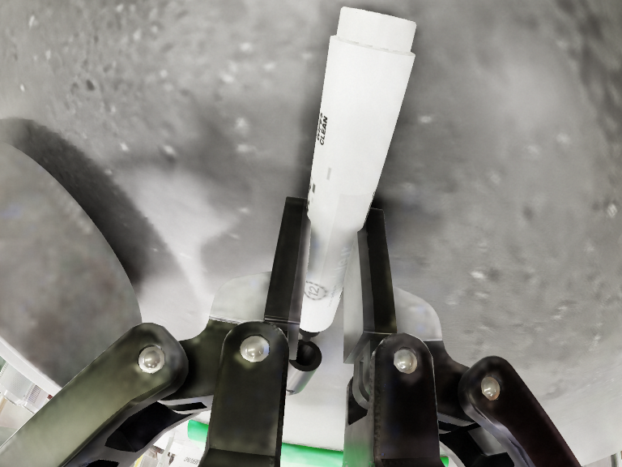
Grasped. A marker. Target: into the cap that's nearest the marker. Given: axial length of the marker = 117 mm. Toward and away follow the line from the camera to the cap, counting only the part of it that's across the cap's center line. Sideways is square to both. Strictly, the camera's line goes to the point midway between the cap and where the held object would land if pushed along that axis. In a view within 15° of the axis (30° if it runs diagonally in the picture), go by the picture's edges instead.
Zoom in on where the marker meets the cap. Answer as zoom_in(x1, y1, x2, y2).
zoom_in(270, 290, 370, 390)
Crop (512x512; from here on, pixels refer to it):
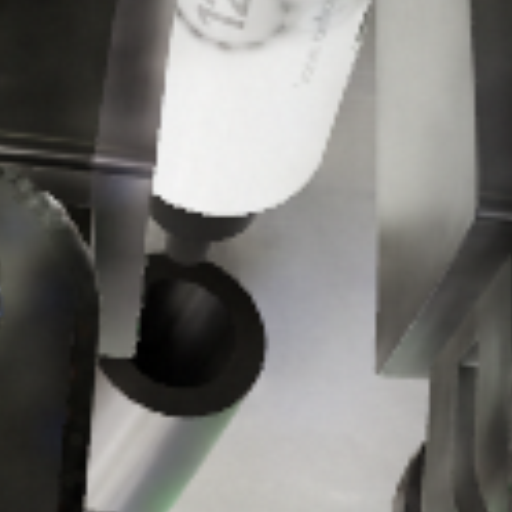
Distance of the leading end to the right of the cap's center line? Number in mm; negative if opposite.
-2.9
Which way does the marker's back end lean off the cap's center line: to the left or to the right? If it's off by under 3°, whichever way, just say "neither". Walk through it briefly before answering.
Leading end at [185, 254]
30 mm back along its center line: [235, 47]
If it were straight, that would be at [298, 54]
The difference has a component of 57.6 px to the left
At about 14.77 px/mm, that's 57.6 / 14.77 = 3.9 mm
Its back end leans asin(3.9 / 30) = 7° that way, so its leading end points to the right
So: Left
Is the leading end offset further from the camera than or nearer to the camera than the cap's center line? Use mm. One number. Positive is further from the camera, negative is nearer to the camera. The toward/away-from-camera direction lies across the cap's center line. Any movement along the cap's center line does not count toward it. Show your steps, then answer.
Leading end at [185, 254], cap at [177, 333]
Gap along the axis ≈ 10.3 mm
Pushed straight in, it lands at [154, 306]
Its miss has a component of 10.9 px further from the camera
Scale that way ≈ 9.93 px/mm
Offset = 10.9 / 9.93 = 1.1 mm
So: 1.1
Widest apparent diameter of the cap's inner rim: 121 px
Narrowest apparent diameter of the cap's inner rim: 105 px
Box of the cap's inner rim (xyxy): [118, 279, 236, 389]
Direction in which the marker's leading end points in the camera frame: [-0.13, 0.73, 0.67]
